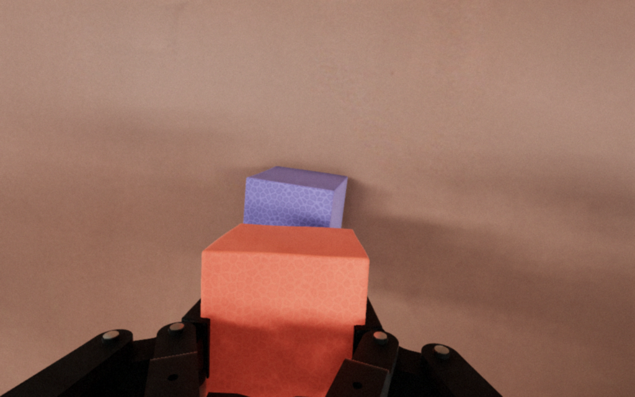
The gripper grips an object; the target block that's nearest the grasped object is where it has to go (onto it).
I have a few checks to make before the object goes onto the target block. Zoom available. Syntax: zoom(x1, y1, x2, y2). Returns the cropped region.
zoom(190, 60, 510, 380)
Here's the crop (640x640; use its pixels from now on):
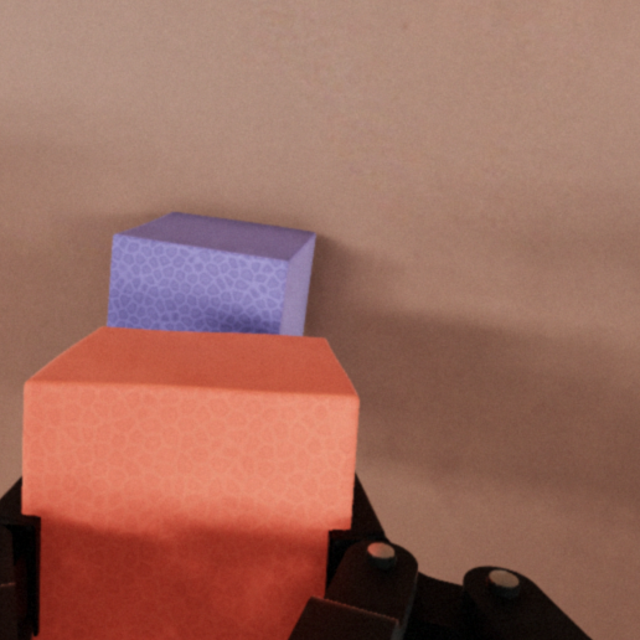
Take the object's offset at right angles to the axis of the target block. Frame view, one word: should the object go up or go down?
up
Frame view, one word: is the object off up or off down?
down
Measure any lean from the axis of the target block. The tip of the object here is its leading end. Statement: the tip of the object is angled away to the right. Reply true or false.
false
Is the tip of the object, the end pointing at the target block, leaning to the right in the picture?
No
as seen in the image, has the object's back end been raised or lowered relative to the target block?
it's been raised.
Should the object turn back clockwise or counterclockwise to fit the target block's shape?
clockwise
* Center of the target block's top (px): (189, 335)
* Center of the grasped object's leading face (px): (207, 442)
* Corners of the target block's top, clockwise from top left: (110, 232), (289, 261), (267, 437), (99, 402)
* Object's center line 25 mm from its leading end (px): (199, 478)
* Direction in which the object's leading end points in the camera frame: [0.01, -0.09, 1.00]
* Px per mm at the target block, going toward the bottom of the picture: 2.9
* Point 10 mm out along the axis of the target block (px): (179, 344)
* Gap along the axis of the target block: 44 mm
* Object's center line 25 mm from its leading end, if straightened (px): (177, 489)
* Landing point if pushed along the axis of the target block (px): (245, 384)
